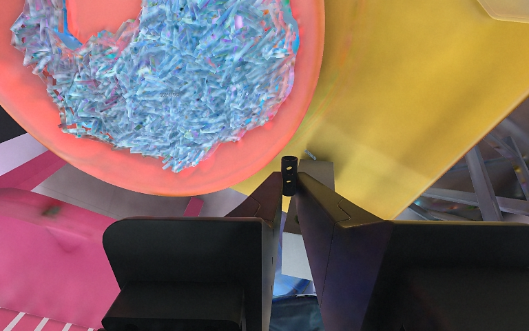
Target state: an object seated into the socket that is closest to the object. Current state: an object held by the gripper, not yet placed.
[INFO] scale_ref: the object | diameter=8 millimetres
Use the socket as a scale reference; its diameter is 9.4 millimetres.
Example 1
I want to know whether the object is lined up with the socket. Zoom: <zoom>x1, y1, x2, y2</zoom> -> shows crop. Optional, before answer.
<zoom>200, 130, 340, 270</zoom>
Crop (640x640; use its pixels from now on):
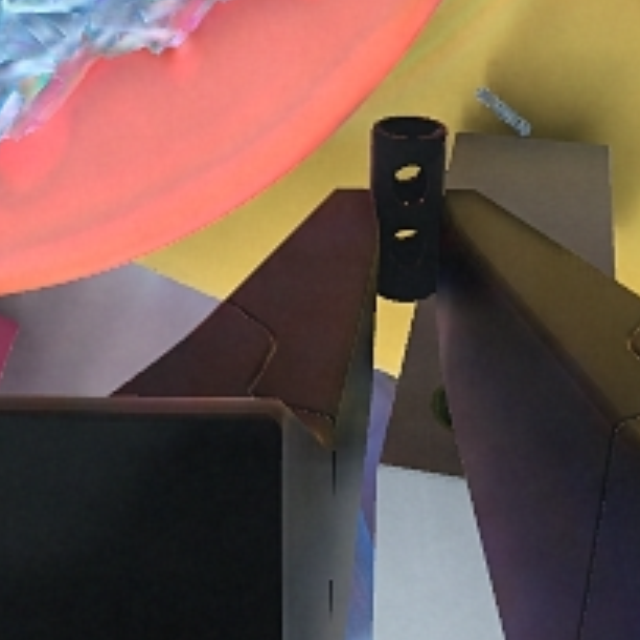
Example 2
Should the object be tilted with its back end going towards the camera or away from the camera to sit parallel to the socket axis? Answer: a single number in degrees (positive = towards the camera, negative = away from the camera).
9
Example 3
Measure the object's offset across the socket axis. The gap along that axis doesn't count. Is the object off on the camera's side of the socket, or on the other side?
the camera's side
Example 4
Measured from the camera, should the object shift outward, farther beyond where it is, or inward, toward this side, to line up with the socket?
Outward
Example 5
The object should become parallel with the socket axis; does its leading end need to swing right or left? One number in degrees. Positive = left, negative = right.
0
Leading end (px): (402, 287)
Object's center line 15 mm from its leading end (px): (408, 158)
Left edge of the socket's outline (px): (436, 403)
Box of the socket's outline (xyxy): [436, 380, 513, 435]
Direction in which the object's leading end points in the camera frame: [0.00, 0.93, 0.36]
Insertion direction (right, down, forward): [0.02, 0.87, 0.49]
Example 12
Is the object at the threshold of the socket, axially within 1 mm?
No
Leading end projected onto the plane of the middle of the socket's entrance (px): (397, 426)
